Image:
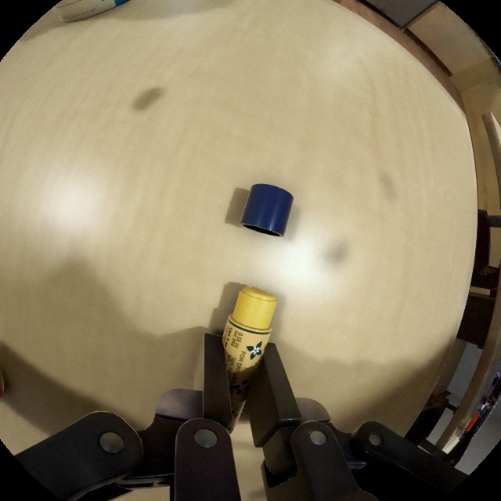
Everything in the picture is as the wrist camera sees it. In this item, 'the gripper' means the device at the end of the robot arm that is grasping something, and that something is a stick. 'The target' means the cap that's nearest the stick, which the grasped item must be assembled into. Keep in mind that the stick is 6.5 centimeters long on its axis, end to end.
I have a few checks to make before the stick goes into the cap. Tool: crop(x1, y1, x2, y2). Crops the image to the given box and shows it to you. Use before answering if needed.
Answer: crop(140, 160, 390, 410)
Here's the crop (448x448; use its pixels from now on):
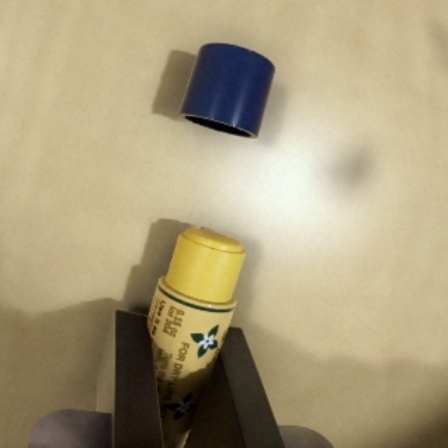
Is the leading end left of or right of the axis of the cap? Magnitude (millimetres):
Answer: 5.4 mm right
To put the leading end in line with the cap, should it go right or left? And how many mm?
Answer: 5.4 mm left
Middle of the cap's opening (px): [217, 126]
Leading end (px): [214, 235]
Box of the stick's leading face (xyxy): [181, 225, 247, 246]
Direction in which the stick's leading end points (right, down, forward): [0.28, -0.96, 0.03]
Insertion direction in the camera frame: [0.28, -0.96, 0.02]
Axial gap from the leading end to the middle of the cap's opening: 20.4 mm
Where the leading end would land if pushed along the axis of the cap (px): [244, 135]
